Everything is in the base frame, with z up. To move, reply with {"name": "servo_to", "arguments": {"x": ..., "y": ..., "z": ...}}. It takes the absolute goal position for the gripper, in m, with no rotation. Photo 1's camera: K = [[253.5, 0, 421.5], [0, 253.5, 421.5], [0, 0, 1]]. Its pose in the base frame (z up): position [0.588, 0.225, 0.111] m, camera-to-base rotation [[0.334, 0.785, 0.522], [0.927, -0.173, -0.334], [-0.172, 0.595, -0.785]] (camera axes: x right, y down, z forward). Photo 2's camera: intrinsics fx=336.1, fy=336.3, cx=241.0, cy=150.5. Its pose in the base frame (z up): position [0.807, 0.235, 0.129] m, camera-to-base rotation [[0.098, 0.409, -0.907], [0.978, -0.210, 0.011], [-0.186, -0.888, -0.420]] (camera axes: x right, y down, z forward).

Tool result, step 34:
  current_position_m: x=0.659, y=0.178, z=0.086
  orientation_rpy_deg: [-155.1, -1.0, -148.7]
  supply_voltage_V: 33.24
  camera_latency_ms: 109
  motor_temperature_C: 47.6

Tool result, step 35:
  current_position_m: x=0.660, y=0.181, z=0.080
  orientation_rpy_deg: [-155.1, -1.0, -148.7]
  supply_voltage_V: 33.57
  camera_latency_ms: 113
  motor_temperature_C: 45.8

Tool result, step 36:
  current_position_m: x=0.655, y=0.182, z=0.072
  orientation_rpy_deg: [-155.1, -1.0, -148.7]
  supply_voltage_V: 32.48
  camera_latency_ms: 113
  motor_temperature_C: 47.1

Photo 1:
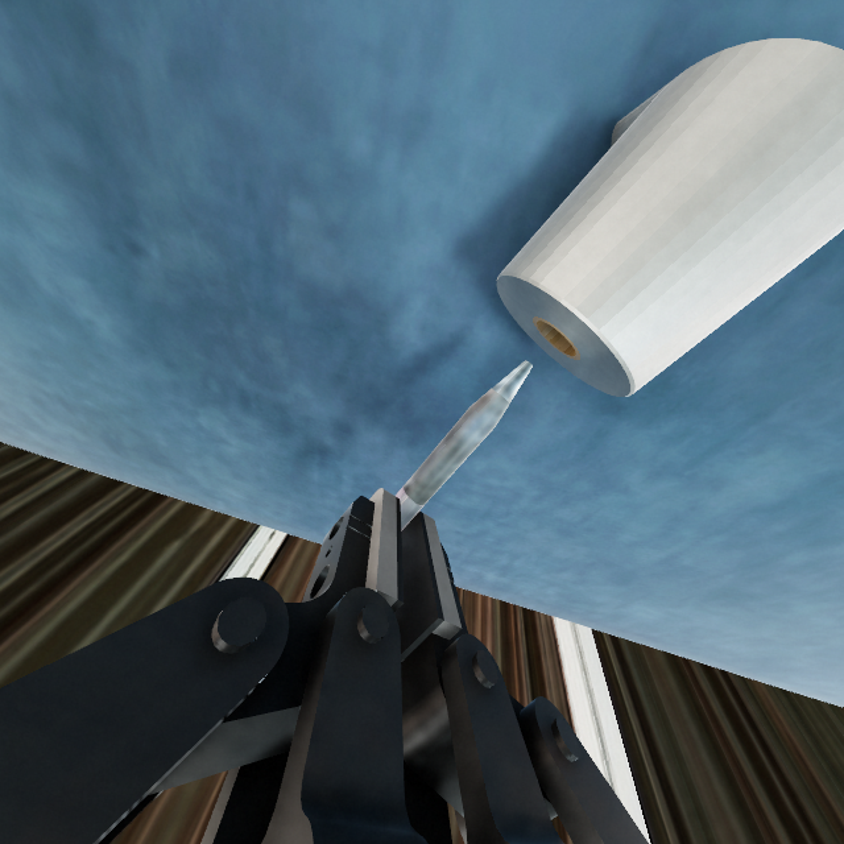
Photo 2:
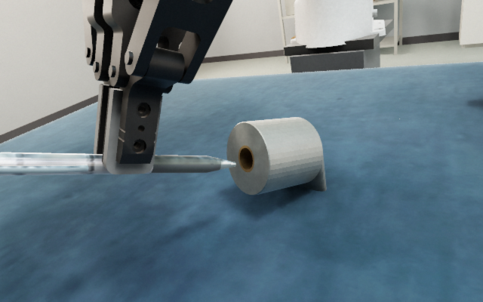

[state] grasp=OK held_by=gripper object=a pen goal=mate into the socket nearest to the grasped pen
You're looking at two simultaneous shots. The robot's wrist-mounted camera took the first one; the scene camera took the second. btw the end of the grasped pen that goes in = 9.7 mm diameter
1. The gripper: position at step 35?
x=0.660, y=0.181, z=0.080
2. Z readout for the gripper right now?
0.072 m
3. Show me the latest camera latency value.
113 ms
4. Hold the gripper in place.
{"name": "servo_to", "arguments": {"x": 0.655, "y": 0.182, "z": 0.072}}
